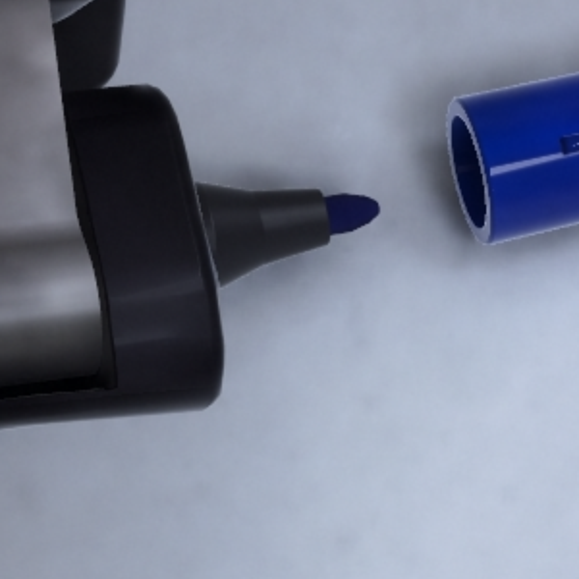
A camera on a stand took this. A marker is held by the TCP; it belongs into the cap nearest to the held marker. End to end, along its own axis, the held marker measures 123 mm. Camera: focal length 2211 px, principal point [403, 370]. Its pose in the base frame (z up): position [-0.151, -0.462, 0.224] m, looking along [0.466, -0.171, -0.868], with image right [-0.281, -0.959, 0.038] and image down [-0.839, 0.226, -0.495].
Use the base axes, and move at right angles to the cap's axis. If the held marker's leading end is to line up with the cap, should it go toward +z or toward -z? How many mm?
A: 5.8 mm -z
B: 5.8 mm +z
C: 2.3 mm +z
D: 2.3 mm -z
C
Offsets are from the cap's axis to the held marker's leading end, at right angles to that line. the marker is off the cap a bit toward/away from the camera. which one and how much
away, 1.6 mm
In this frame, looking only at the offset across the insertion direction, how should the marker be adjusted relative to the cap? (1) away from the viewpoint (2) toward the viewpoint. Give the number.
2
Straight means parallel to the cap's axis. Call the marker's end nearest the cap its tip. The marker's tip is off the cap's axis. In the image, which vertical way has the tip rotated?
Down
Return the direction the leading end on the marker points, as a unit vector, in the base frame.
[-0.01, -1.00, -0.08]
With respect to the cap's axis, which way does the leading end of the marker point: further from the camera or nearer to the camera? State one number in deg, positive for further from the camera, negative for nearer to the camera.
4
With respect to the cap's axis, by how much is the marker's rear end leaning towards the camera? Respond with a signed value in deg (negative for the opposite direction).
4
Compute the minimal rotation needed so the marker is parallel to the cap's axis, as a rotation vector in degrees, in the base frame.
[-5, 0, 0]
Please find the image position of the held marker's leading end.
[379, 207]
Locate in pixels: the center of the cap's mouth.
[468, 172]
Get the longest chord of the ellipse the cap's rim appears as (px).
115 px
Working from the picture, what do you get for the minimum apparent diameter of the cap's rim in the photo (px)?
25 px
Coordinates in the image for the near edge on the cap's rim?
[481, 169]
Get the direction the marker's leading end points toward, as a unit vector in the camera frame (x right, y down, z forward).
[0.95, -0.18, 0.24]
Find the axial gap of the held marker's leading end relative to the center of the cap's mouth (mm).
11.0 mm
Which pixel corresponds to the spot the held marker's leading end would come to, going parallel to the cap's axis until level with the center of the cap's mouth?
[468, 187]
